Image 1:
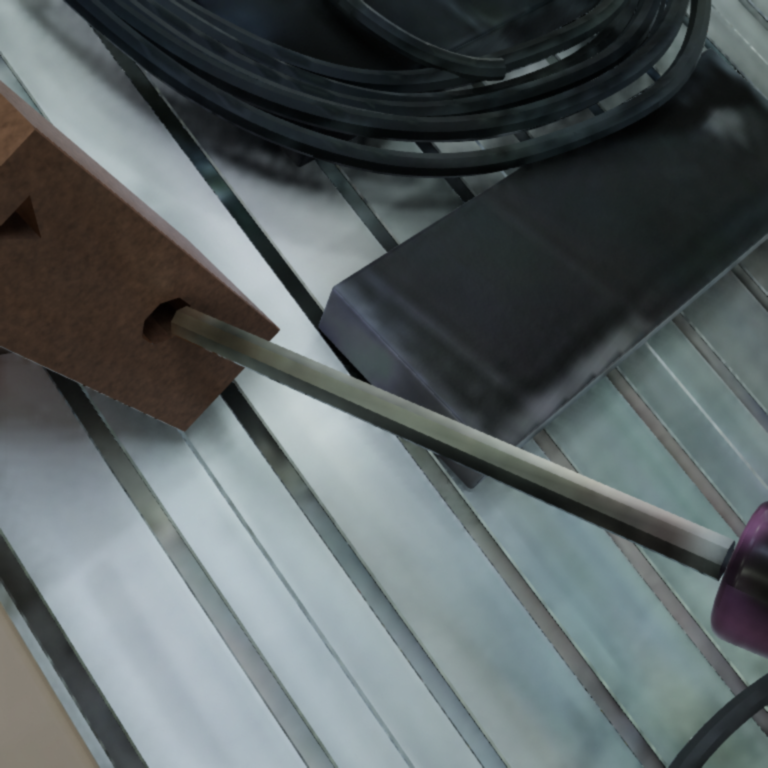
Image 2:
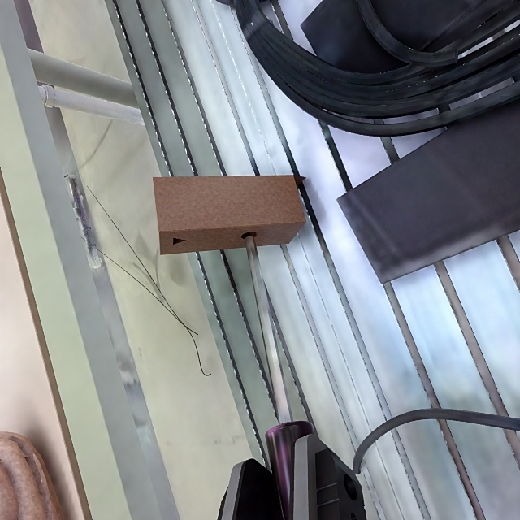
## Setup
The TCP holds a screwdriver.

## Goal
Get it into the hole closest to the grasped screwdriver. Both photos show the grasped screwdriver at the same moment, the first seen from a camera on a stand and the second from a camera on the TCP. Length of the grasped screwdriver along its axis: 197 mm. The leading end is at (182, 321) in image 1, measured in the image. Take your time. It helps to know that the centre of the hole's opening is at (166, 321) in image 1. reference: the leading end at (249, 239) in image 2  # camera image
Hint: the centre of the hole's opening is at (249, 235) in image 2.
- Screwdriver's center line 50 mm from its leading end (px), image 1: (412, 422)
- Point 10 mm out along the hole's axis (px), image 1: (199, 355)
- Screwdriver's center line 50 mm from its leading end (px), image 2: (264, 313)
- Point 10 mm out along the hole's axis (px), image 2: (252, 250)
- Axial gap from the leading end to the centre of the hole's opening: 3.5 mm
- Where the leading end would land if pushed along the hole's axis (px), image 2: (248, 233)
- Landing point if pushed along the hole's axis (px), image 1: (171, 310)

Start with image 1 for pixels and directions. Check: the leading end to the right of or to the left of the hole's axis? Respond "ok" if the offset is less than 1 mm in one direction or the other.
Right

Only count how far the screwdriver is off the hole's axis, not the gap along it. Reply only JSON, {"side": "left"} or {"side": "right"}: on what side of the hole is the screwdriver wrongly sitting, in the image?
{"side": "right"}

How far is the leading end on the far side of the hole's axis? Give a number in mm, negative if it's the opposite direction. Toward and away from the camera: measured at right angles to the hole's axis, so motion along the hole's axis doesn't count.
-1.5

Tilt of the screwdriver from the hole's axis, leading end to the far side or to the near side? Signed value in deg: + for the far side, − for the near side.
+9

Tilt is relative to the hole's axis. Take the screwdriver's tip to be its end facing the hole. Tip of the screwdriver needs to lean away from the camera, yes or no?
No

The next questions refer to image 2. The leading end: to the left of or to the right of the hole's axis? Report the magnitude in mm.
Left, 0.5 mm

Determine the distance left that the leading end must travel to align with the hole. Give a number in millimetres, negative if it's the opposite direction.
-0.5

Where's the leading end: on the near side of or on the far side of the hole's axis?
Near side

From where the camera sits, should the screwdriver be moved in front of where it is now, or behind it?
behind
